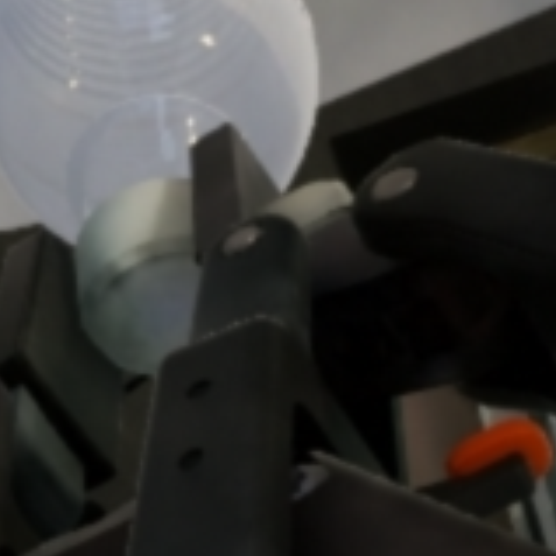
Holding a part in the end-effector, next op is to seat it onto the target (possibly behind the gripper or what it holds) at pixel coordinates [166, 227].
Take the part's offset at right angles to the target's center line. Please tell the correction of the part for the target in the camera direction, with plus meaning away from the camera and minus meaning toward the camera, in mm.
-2 mm
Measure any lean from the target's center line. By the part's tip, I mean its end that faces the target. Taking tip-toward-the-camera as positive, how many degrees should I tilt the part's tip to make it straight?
-8.4 degrees
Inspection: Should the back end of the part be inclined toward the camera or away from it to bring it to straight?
The back end should be inclined 8.4° toward the camera.
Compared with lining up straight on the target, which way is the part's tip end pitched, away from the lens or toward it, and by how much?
Toward the lens, 8.4°
